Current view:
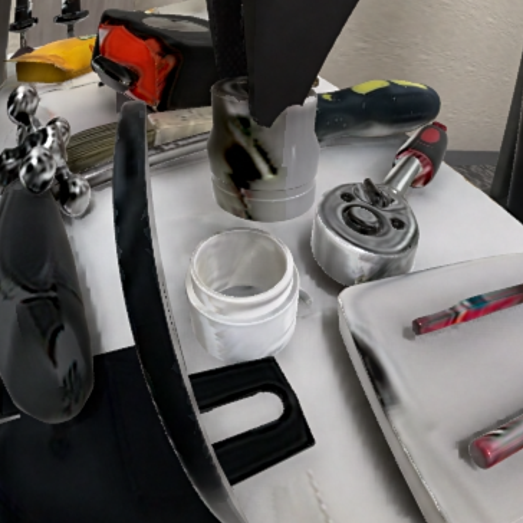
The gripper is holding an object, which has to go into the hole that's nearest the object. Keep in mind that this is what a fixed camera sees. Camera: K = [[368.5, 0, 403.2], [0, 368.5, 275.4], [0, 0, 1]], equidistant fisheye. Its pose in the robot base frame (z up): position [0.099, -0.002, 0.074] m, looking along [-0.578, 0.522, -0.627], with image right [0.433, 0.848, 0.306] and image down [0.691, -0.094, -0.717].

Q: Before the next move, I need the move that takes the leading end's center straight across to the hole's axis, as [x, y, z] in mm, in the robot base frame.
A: [1.9, -4.3, 0.0]

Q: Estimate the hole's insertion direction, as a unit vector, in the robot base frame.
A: [0.00, 0.00, -1.00]

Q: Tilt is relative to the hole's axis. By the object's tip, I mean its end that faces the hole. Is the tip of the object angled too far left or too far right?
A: Too far right

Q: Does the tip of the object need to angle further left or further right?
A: Further left

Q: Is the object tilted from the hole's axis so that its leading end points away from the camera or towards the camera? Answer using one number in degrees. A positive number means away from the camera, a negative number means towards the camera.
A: 2

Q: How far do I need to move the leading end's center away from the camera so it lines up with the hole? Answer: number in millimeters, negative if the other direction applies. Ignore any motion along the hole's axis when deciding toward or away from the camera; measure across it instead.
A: -2.7

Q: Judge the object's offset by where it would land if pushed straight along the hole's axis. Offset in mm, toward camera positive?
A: -2.7 mm

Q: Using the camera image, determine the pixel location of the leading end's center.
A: [263, 196]

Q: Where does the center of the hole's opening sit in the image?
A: [241, 260]

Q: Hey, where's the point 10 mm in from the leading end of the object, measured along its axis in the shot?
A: [265, 151]

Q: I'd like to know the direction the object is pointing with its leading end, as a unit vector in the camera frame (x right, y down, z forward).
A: [-0.25, 0.70, 0.67]

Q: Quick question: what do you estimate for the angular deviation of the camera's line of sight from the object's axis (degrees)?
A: 56 deg

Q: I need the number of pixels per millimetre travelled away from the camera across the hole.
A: 3.1

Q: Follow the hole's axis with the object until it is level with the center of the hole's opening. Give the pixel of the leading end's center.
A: [258, 252]
